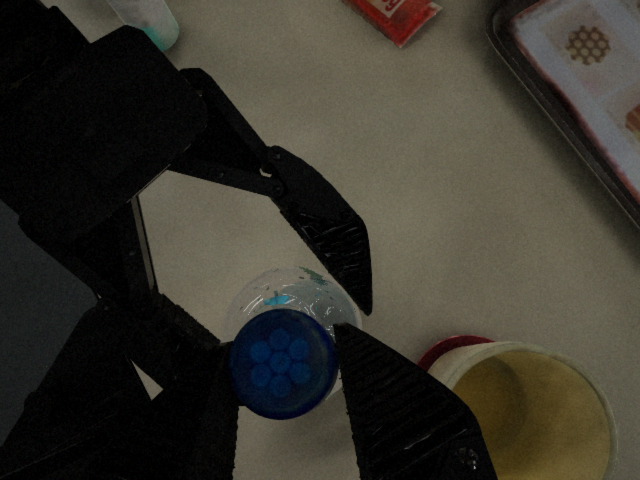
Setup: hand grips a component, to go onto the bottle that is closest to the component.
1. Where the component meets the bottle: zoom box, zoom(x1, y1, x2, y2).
zoom(180, 270, 380, 470)
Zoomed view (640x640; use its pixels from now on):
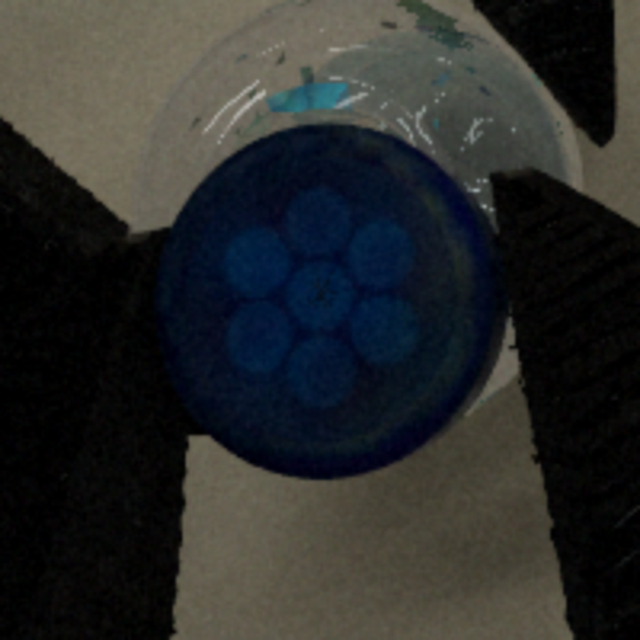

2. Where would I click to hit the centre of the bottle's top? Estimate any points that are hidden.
(306, 225)

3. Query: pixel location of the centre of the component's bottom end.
(349, 297)

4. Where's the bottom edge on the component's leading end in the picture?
(344, 468)

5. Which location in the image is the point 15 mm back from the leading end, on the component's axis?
(322, 295)

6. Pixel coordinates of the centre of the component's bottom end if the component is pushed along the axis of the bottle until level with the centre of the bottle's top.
(367, 284)

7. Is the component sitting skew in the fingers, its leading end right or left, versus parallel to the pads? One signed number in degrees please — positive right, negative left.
0

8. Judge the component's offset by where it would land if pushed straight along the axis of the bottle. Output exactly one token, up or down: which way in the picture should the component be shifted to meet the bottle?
up

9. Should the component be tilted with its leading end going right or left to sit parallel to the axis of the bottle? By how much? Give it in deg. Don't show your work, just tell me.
Left, 1 degree

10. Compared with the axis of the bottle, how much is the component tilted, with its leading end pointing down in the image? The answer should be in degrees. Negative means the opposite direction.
6

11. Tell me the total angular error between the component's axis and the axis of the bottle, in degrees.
6 degrees
